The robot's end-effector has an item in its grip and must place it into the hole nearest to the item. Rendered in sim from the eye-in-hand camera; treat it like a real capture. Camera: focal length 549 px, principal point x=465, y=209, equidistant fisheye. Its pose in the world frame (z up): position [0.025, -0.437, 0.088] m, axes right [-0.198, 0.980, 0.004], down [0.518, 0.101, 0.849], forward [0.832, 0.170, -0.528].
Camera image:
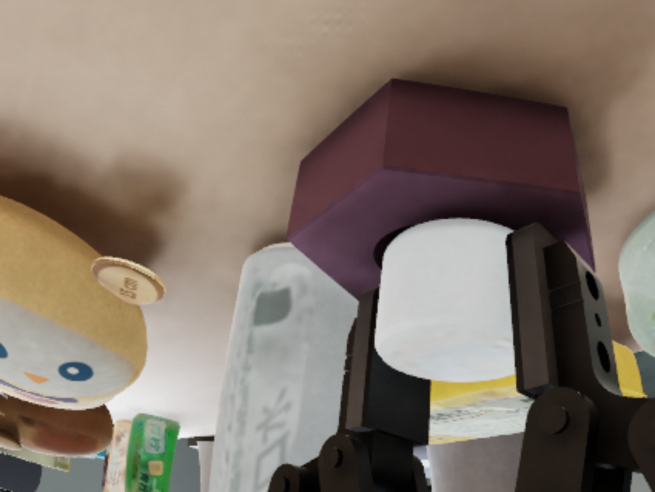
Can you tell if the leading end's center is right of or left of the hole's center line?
right
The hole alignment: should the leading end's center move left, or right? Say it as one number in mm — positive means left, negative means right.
3.0
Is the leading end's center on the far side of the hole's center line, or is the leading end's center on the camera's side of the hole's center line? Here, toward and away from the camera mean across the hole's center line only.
camera's side
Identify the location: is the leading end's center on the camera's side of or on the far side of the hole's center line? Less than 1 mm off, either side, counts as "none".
camera's side
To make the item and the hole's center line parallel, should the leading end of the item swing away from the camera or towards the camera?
towards
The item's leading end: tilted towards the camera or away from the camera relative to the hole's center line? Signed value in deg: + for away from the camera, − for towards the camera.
5
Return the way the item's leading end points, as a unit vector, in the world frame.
[0.08, 0.03, -1.00]
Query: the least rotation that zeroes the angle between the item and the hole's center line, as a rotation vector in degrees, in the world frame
[-2, 5, 0]
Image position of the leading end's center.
x=460, y=261
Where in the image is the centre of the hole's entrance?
x=448, y=259
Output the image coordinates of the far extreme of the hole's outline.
x=448, y=289
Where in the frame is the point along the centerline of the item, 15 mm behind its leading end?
x=459, y=317
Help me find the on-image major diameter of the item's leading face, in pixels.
154
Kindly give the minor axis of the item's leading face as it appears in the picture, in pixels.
80
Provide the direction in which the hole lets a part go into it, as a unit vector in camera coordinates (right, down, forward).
[0.00, -0.85, 0.53]
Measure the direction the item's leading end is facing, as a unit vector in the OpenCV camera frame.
[0.01, -0.80, 0.60]
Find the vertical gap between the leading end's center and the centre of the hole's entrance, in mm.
3.6
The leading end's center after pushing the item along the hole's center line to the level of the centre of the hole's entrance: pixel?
x=460, y=248
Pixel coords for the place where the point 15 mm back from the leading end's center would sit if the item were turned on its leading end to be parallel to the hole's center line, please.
x=460, y=319
